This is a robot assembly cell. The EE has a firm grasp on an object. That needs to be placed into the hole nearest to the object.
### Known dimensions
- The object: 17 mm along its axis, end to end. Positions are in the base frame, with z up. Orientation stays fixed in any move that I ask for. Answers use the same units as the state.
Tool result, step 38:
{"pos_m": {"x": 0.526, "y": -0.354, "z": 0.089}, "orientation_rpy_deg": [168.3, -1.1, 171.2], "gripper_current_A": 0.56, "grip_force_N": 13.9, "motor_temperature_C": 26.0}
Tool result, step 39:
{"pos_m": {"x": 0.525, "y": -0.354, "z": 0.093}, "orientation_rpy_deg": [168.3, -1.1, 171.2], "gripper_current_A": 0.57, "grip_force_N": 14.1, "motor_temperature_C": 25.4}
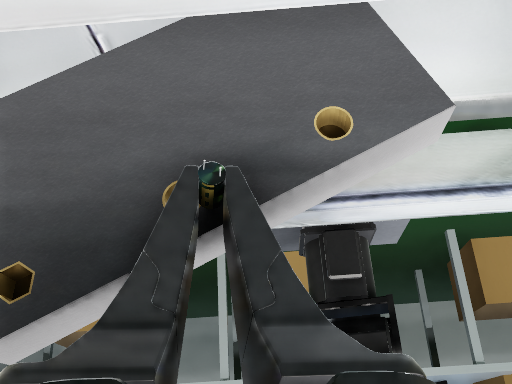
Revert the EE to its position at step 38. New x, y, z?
{"x": 0.526, "y": -0.354, "z": 0.089}
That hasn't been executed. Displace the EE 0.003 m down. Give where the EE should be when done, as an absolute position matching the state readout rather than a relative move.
{"x": 0.525, "y": -0.354, "z": 0.090}
